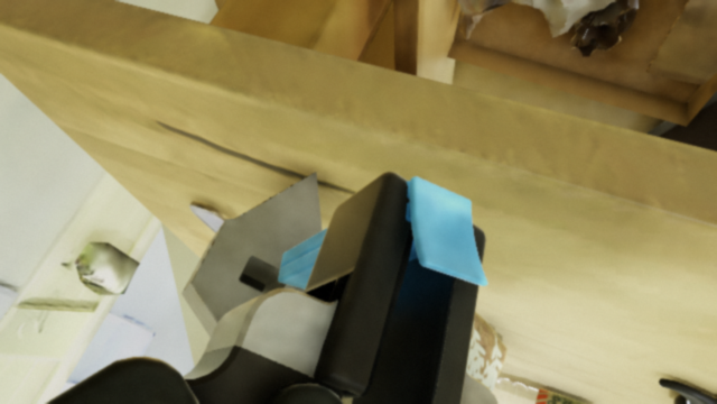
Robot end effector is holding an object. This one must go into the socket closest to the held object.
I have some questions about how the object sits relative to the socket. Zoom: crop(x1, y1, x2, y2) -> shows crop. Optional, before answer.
crop(220, 180, 390, 350)
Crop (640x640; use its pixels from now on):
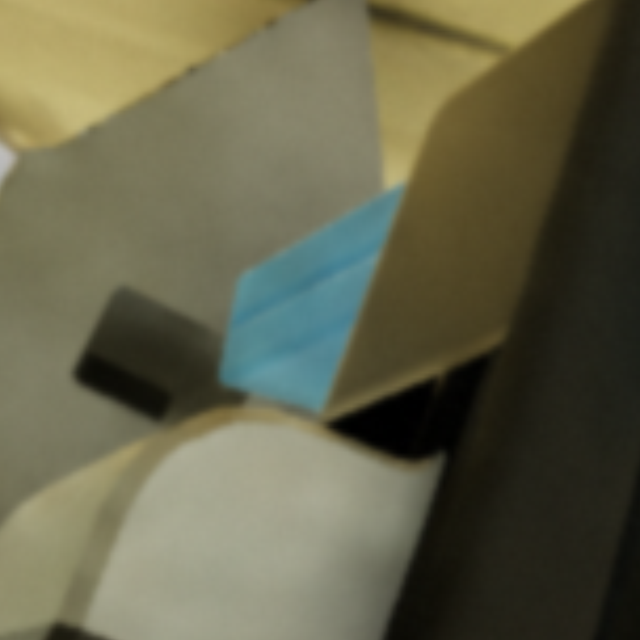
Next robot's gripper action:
Tilt the object's back end 9° to the left and 5° toward the bottom of the picture, pivoting on its leading end. Turn it 12° clockwise, as seen from its back end. Move the object 4.5 mm to the left and 1.4 mm toward the top of the picture. Then slide it straight in.
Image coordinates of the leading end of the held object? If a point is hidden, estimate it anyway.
[309, 353]
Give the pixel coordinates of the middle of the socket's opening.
[170, 367]
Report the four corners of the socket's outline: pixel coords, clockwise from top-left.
[118, 281], [266, 356], [221, 453], [69, 379]
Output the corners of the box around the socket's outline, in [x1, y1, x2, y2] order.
[69, 281, 266, 453]
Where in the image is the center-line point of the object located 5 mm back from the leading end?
[341, 338]
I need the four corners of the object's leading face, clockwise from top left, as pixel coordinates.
[235, 273], [399, 323], [382, 432], [212, 385]
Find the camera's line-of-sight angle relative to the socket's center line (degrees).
14
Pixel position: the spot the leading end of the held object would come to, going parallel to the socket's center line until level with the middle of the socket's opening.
[223, 387]
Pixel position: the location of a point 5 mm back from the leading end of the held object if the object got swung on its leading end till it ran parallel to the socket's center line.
[331, 345]
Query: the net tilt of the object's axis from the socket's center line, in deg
10
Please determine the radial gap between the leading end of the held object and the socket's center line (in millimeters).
4.7
